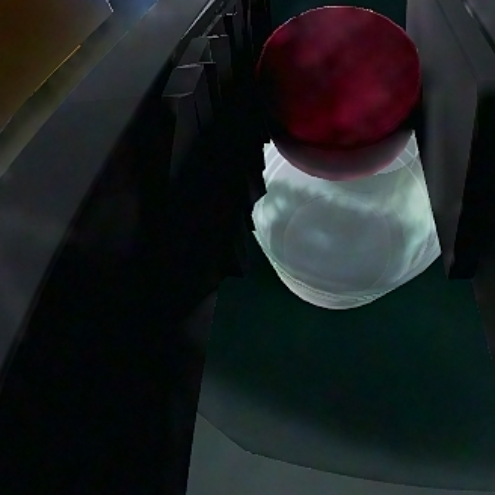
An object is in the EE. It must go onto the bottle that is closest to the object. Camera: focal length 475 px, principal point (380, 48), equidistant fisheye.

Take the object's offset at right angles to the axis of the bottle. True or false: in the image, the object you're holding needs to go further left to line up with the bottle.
False
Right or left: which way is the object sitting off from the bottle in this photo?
left
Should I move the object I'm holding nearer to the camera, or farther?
I should move it farther.
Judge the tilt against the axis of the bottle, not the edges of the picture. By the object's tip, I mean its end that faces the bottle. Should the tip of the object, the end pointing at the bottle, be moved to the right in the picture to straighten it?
No
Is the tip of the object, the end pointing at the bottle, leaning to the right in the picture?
Yes
